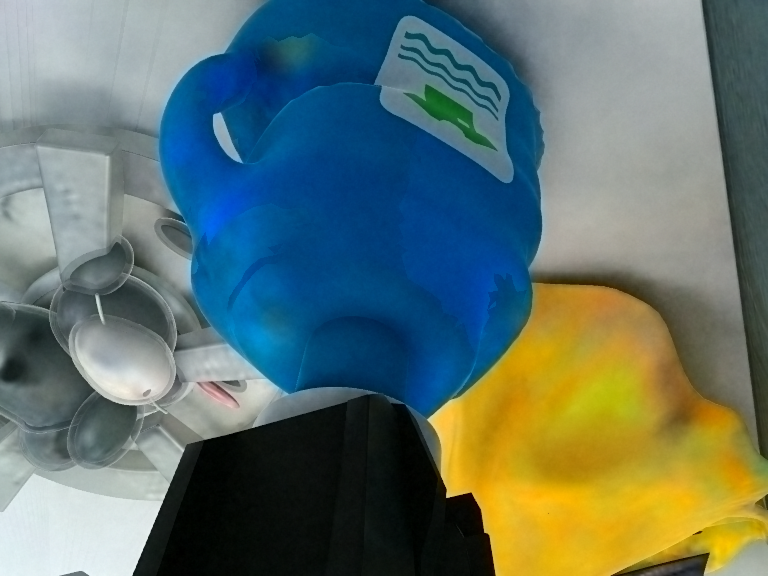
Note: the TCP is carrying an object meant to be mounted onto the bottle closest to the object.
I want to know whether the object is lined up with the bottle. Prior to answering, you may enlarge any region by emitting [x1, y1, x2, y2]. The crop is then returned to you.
[210, 306, 480, 576]
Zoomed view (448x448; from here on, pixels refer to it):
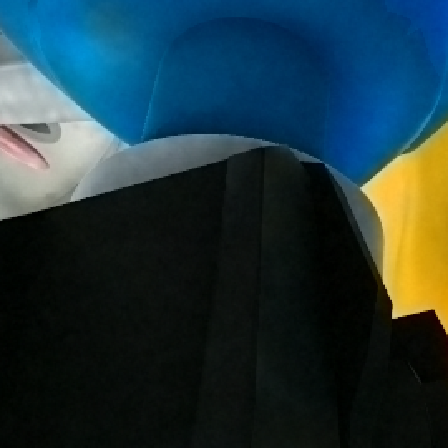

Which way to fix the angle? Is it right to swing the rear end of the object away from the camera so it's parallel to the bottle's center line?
no

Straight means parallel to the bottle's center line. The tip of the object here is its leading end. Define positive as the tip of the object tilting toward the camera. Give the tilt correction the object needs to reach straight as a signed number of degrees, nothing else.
-11.2

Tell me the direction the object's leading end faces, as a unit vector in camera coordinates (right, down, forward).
[0.07, -0.72, 0.69]

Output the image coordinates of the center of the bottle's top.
(228, 180)

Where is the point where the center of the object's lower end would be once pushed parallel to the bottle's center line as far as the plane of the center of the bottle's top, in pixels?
(233, 181)

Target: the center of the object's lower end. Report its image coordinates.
(226, 226)
